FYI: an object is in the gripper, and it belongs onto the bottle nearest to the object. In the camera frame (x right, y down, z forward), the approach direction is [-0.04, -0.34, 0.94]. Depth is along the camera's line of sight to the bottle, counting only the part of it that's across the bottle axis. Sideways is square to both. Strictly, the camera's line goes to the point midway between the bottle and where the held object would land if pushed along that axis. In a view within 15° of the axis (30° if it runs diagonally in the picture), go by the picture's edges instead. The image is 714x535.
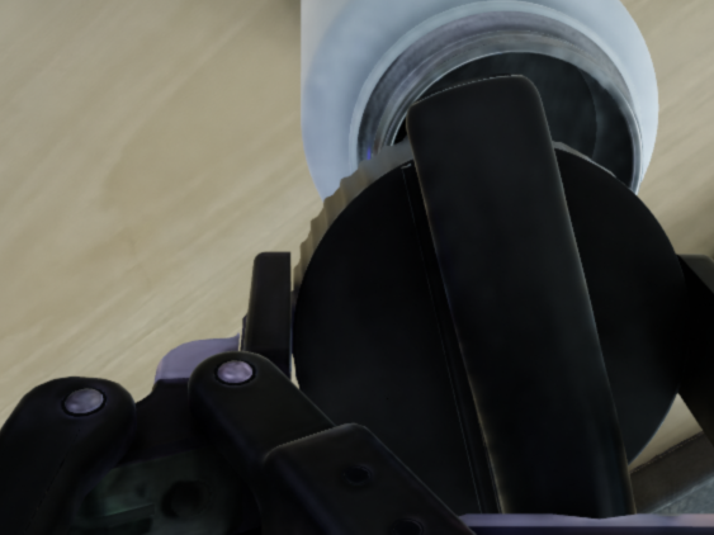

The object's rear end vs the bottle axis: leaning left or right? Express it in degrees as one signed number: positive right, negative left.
4
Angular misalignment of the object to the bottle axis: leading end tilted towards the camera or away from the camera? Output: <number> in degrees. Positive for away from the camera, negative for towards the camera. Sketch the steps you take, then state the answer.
Leading end at (470, 301)
50 mm back along its center line: (536, 412)
If it were straight, that would be at (534, 471)
The difference has a component of 48.9 px towards the camera
At about 6.04 px/mm, that's 48.9 / 6.04 = 8.1 mm
Its rear end leans asin(8.1 / 50) = 9° that way, so its leading end points away from the camera
Final answer: 9
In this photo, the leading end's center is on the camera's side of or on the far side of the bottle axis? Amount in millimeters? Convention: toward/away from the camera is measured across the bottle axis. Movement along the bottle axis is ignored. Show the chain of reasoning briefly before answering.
Leading end at (470, 301), bottle at (511, 173)
Gap along the axis ≈ 28.8 mm
Pushed straight on, it lands at (447, 239)
Its miss has a component of 31.6 px away from the camera
Scale that way ≈ 4.19 px/mm
Offset = 31.6 / 4.19 = 7.5 mm
Final answer: 7.5 mm to the far side
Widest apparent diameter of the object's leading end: 361 px
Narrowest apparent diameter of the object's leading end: 343 px
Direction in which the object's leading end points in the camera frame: [-0.03, -0.16, 0.99]
